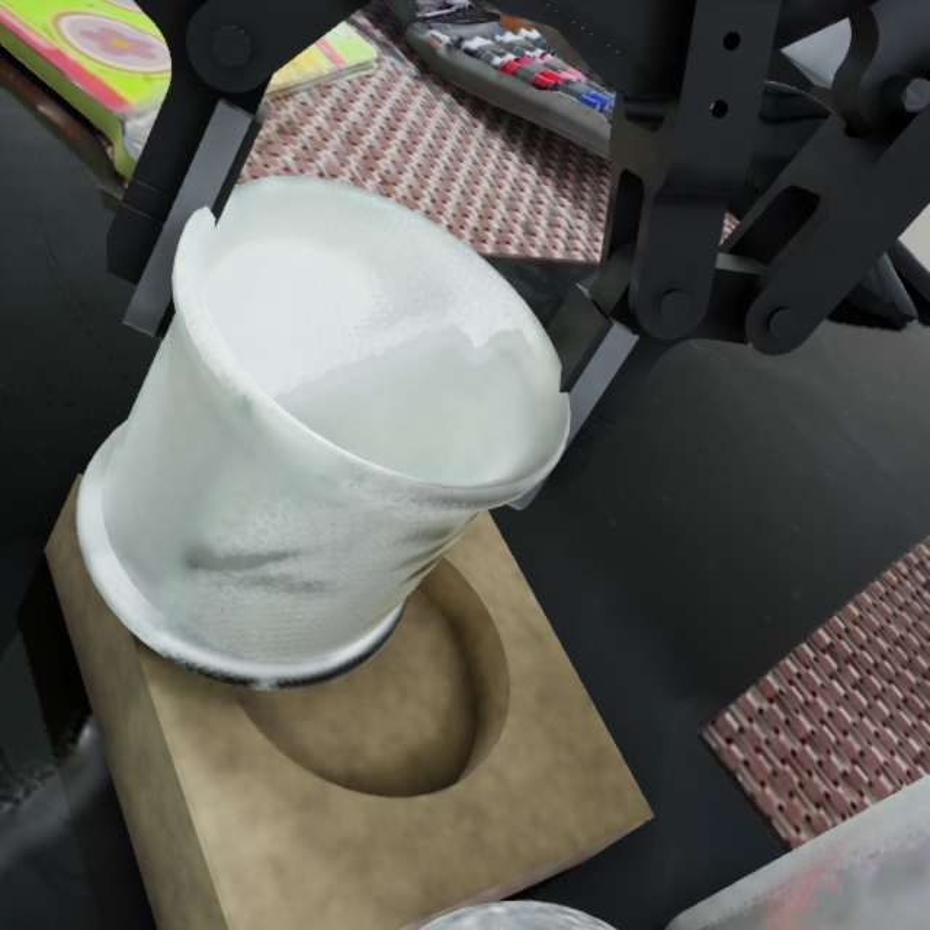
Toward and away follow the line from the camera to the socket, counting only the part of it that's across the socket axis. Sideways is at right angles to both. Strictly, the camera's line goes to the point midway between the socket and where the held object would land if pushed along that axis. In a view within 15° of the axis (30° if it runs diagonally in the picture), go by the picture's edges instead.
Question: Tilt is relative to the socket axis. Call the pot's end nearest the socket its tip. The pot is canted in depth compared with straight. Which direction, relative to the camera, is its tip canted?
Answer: Away from the camera

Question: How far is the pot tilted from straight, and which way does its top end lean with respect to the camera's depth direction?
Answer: 2 degrees, top end toward the camera

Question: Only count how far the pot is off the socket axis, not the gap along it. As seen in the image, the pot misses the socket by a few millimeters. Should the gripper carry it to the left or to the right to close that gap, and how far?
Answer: To the right, 30.4 mm

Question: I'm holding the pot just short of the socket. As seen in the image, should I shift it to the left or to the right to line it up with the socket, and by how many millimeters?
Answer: To the right, 30.4 mm
